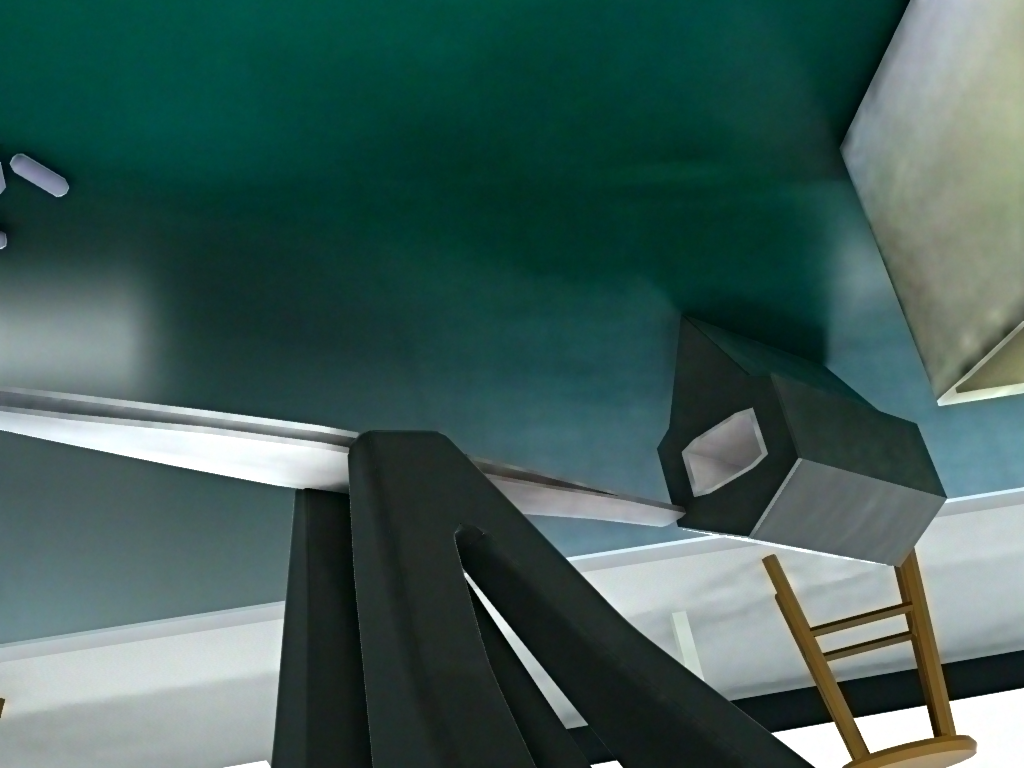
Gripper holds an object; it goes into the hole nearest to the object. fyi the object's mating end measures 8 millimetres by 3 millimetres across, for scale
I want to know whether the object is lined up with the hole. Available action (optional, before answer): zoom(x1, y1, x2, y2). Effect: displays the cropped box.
zoom(550, 390, 840, 680)
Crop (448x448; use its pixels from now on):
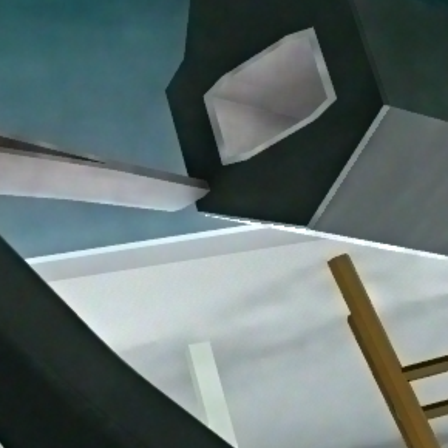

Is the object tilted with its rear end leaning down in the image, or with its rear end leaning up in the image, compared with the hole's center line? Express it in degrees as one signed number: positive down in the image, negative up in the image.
1

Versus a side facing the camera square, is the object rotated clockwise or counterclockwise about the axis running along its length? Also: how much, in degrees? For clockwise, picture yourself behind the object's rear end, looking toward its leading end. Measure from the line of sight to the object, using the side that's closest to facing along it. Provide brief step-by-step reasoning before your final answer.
Across its leading end, its midline runs from (187, 189) to (192, 203)
Square to the camera, that would run from (190, 188) to (188, 203)
So it's rolled about 33° counterclockwise
So: counterclockwise, 33°

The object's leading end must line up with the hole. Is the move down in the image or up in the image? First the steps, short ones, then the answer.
Leading end at (189, 196), hole at (267, 97)
Gap along the axis ≈ 0.3 mm
Pushed straight in, it lands at (191, 196)
Its miss has a component of 113.5 px down in the image
Scale that way ≈ 9.63 px/mm
Offset = 113.5 / 9.63 = 11.8 mm
So: up

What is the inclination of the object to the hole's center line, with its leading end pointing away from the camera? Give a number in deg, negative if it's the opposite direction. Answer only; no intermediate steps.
7

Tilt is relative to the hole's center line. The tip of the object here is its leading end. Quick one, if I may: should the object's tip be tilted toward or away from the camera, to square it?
Toward

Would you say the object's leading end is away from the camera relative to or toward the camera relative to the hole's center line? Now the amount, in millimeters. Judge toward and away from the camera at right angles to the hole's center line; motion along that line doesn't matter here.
away, 7.2 mm
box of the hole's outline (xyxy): [209, 30, 329, 162]
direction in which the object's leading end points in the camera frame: [0.69, 0.18, 0.70]
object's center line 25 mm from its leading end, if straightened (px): (14, 161)
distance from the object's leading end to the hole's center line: 13.8 mm
